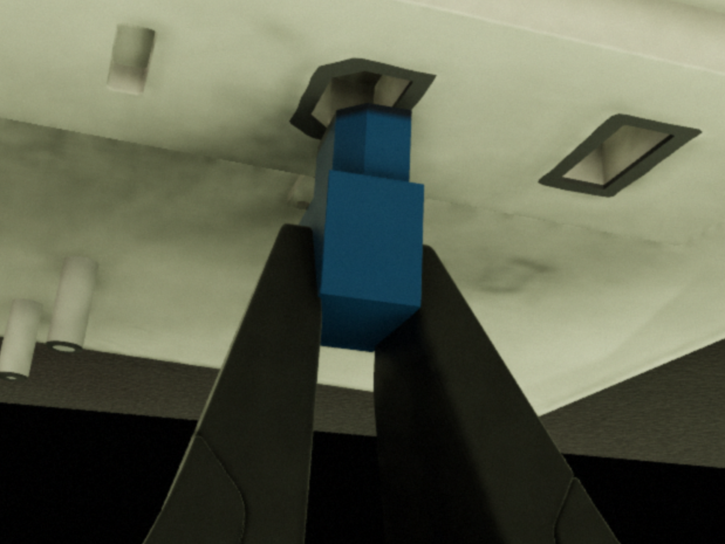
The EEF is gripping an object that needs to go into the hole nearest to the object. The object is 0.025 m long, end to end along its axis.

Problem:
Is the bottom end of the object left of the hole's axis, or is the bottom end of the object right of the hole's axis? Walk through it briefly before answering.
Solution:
Leading end at (359, 134), hole at (355, 105)
Gap along the axis ≈ 3.1 mm
Pushed straight in, it lands at (361, 113)
Its miss has a component of 6.6 px right
Scale that way ≈ 7.7 px/mm
Offset = 6.6 / 7.7 = 0.9 mm
Answer: Right
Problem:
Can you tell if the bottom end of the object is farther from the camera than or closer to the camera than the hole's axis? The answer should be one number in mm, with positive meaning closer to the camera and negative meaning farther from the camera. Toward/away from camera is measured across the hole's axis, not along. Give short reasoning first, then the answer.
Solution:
Leading end at (359, 134), hole at (355, 105)
Gap along the axis ≈ 3.1 mm
Pushed straight in, it lands at (361, 113)
Its miss has a component of 7.0 px farther from the camera
Scale that way ≈ 3.61 px/mm
Offset = 7.0 / 3.61 = 1.9 mm
Answer: -1.9
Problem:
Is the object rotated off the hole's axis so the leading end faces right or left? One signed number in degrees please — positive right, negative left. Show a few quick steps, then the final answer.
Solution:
Leading end at (359, 134)
20 mm back along its center line: (351, 282)
If it were straight, that would be at (347, 281)
The difference has a component of 3.4 px right
At about 8.27 px/mm, that's 3.4 / 8.27 = 0.4 mm
Its back end leans asin(0.4 / 20) = 1° that way, so its leading end points left
Answer: -1
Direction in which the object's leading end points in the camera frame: [0.06, -0.89, 0.45]
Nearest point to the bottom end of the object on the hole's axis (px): (353, 127)
